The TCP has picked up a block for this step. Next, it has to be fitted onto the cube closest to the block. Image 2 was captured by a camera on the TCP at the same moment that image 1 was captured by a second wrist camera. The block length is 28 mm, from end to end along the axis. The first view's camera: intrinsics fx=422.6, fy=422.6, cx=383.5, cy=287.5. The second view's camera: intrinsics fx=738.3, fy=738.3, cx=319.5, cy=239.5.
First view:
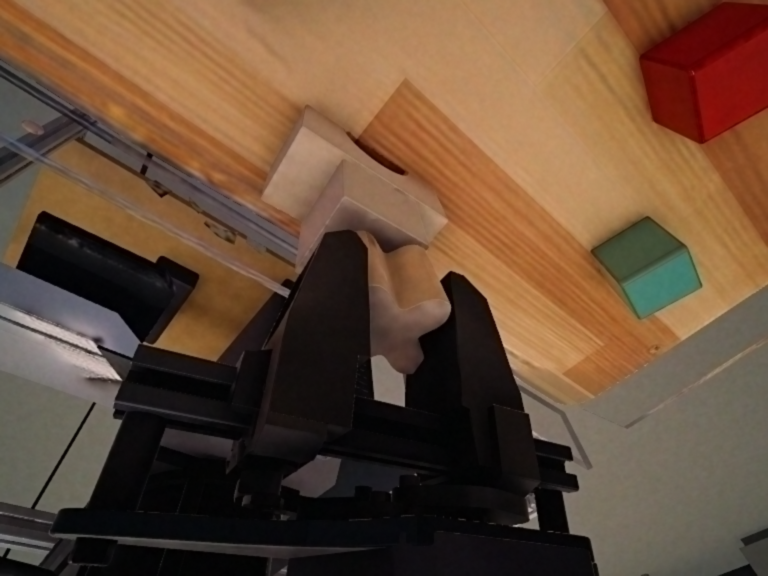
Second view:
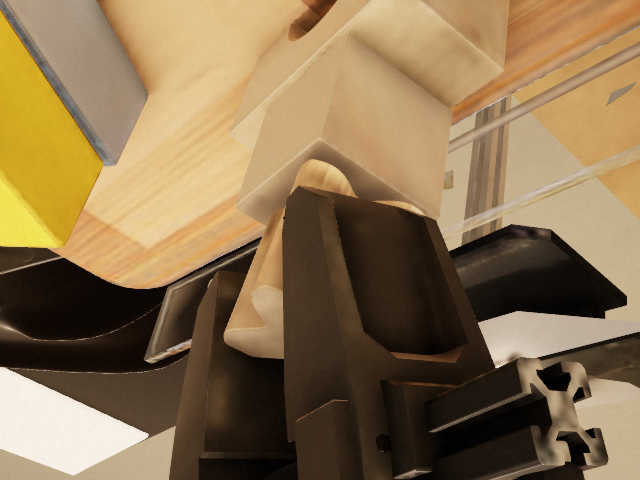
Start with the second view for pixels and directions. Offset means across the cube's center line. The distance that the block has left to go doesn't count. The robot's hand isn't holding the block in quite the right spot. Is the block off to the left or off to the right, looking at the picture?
It's off to the right.

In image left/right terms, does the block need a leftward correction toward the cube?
Yes

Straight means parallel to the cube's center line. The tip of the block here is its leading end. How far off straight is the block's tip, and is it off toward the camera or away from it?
2°, away from the camera

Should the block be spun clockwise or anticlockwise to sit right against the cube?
clockwise

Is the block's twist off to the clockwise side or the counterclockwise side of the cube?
counterclockwise

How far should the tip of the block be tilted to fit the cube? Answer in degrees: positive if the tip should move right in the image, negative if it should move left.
-4°

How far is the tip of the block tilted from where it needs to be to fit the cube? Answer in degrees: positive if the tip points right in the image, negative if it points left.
+4°

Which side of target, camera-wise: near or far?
Near.

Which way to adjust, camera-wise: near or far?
Far.

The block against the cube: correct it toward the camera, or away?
away
